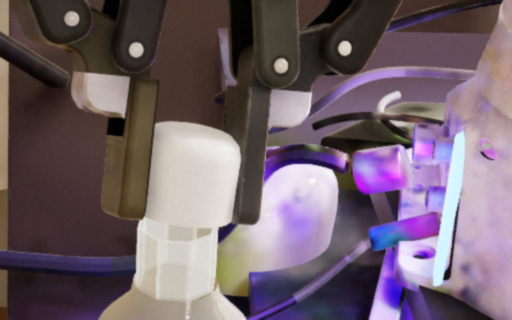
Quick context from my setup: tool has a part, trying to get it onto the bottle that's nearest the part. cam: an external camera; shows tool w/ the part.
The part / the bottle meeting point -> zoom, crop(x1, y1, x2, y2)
crop(80, 90, 280, 290)
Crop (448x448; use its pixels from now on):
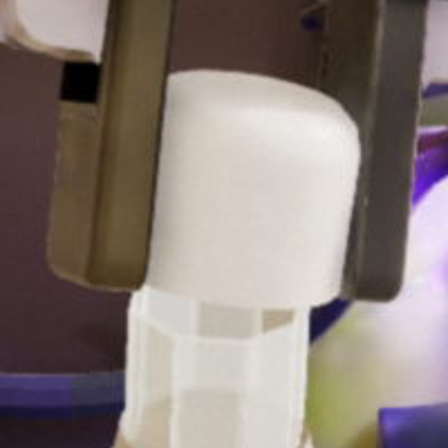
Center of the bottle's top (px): [220, 300]
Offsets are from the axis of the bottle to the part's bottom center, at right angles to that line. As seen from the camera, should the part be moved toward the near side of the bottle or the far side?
far
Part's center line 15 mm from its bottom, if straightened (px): [227, 163]
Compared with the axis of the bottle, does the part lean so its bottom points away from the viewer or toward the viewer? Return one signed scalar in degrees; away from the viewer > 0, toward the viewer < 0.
-12
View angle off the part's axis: 74°
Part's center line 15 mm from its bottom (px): [243, 156]
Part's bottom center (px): [223, 273]
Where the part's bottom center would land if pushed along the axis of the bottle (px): [222, 308]
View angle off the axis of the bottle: 62°
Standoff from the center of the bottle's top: 5 mm
